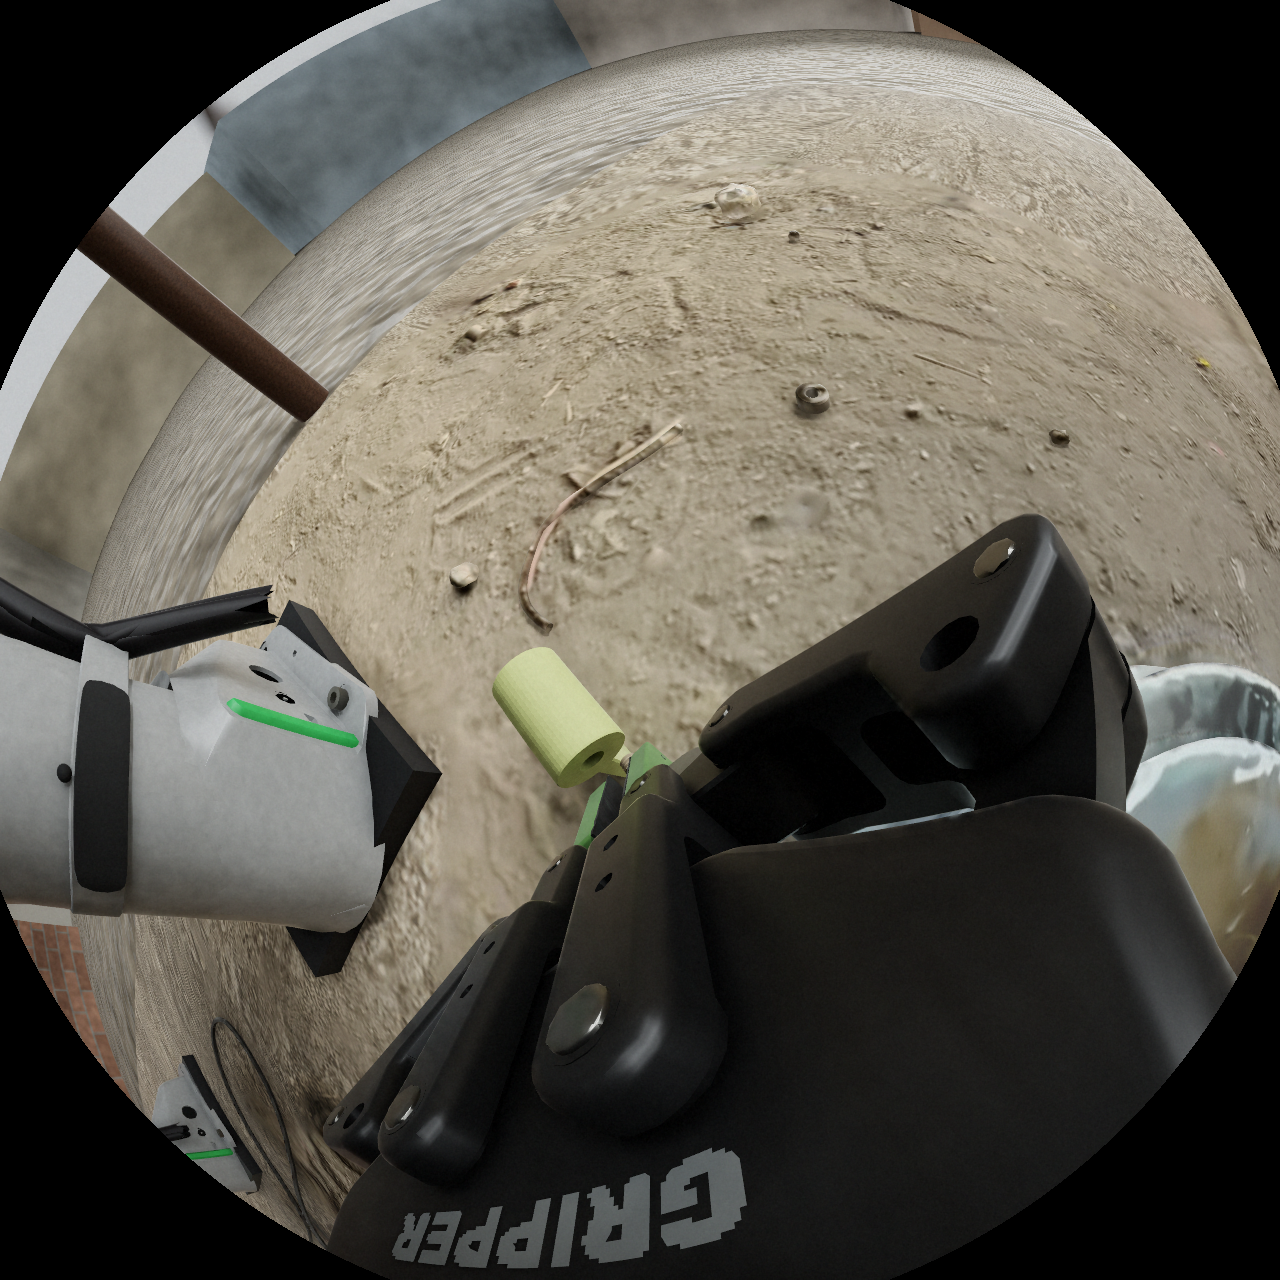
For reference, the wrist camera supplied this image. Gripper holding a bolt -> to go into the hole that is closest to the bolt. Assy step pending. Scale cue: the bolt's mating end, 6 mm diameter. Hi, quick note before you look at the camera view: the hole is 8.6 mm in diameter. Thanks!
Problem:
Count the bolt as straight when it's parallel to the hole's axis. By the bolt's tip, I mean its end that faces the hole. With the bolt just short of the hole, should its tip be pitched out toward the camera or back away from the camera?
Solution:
Out toward the camera
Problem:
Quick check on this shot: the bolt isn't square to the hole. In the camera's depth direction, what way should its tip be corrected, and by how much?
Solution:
Toward the camera, 11°
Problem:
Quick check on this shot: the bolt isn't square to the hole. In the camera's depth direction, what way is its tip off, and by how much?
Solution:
Away from the camera, 11°
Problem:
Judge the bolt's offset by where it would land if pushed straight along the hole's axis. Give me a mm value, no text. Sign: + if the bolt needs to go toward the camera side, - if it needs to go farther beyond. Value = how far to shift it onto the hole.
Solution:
2.8
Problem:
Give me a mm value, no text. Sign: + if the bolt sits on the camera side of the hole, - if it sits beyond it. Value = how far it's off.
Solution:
-2.8
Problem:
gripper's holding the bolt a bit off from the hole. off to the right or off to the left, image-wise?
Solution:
to the right
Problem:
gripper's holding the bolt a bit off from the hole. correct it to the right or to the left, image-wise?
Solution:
to the left
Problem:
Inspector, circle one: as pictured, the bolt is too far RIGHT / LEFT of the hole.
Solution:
Right
